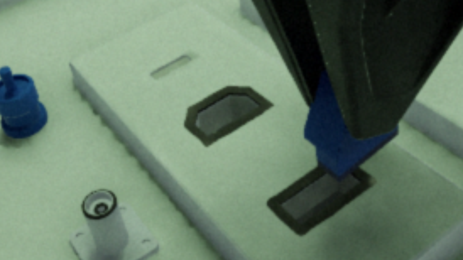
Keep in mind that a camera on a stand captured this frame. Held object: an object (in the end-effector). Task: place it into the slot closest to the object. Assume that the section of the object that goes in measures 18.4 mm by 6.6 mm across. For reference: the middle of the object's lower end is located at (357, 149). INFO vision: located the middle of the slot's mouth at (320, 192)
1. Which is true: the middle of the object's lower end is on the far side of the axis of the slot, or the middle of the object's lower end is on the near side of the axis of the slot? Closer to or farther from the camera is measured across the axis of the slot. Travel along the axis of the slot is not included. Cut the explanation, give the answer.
Far side
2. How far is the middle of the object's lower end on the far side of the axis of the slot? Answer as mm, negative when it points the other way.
3.0
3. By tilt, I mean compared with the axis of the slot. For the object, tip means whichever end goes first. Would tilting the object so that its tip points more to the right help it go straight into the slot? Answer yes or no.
no
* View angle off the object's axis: 37 deg
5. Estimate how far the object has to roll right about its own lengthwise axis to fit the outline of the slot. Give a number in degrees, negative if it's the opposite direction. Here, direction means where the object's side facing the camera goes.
-1
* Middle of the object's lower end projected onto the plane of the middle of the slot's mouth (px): (355, 185)
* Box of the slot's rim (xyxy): [278, 162, 362, 224]
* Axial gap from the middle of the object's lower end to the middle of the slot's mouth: 12.6 mm
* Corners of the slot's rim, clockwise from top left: (278, 203), (339, 162), (362, 181), (300, 224)
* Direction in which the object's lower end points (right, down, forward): [0.24, 0.72, 0.65]
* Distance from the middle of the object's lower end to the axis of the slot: 8.4 mm
